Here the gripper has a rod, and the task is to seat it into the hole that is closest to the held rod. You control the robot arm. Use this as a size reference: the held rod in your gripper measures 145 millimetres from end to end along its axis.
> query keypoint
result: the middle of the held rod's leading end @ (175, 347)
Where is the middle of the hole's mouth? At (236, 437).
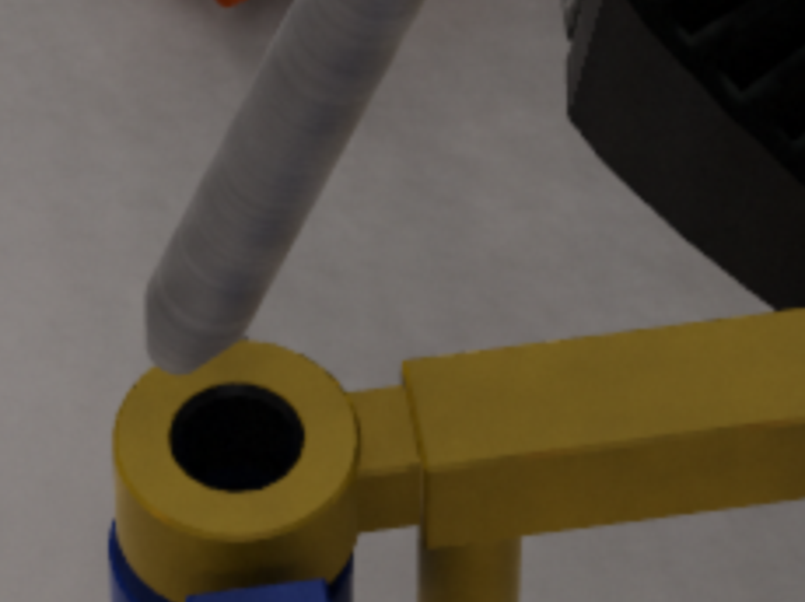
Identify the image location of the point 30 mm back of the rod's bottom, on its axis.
(319, 75)

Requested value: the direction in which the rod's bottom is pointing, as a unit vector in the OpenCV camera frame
[-0.28, 0.45, 0.85]

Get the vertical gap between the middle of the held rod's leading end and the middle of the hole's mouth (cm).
1.1 cm

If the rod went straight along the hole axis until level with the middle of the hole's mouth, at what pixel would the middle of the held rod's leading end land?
(177, 469)

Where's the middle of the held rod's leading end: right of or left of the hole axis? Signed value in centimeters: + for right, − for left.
-0.3

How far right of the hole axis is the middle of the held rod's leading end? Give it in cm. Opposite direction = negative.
-0.3

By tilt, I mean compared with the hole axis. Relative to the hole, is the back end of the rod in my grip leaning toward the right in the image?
Yes

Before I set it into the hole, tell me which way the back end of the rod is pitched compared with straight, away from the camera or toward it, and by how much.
Toward the camera by 7.3°

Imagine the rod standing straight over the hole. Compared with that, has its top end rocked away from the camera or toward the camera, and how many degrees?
Toward the camera, 7.3 degrees.

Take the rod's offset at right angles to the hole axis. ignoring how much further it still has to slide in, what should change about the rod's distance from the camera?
make it farther

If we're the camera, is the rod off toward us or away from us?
toward us
